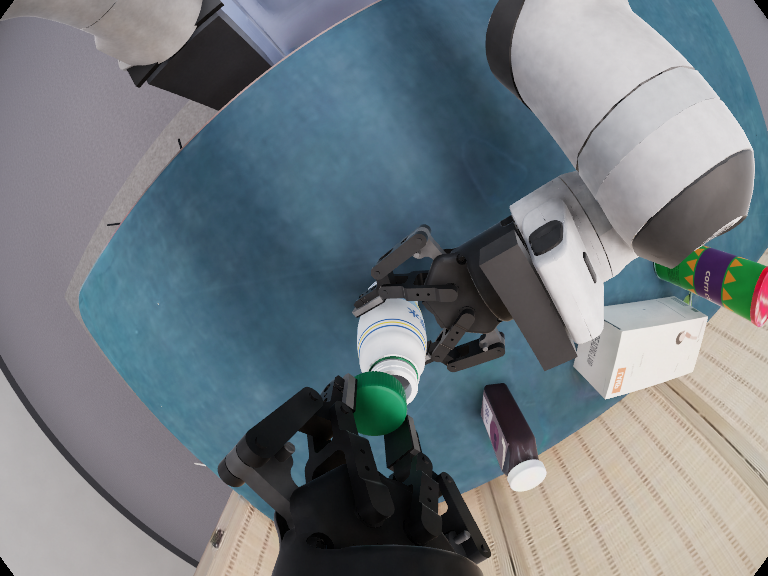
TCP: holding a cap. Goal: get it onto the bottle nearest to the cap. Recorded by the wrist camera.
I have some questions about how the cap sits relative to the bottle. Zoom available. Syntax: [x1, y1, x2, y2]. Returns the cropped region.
[280, 330, 440, 490]
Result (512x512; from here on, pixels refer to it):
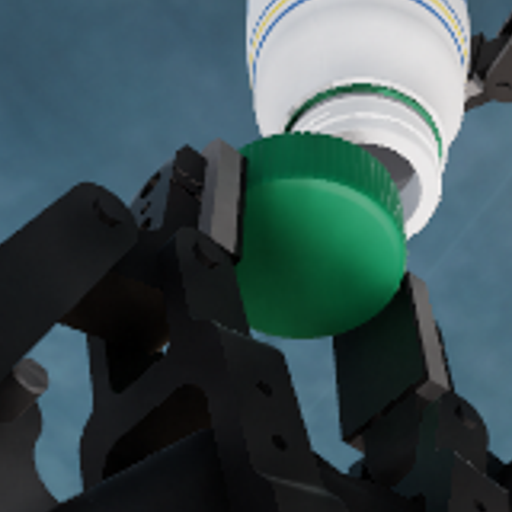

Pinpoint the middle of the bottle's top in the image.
(361, 192)

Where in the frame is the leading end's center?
(301, 216)

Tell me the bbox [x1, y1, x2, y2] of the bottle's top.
[284, 127, 440, 252]

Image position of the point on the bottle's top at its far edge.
(359, 253)

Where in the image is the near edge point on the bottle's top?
(364, 126)

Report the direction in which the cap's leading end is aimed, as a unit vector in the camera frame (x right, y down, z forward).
[-0.03, -0.26, 0.97]

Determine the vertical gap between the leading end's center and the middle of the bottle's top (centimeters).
1.2 cm

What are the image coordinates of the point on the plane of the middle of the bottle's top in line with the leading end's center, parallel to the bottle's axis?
(303, 183)

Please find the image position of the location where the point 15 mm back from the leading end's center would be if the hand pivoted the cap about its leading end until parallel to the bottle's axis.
(298, 261)

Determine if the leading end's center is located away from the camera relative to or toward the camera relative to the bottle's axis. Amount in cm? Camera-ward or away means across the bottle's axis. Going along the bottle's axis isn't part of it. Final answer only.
Toward, 0.2 cm

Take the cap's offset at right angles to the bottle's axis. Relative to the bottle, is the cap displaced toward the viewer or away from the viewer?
Toward the viewer

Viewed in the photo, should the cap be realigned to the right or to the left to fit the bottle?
Right

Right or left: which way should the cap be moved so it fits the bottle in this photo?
right

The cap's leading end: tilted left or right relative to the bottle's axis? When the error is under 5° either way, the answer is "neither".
neither
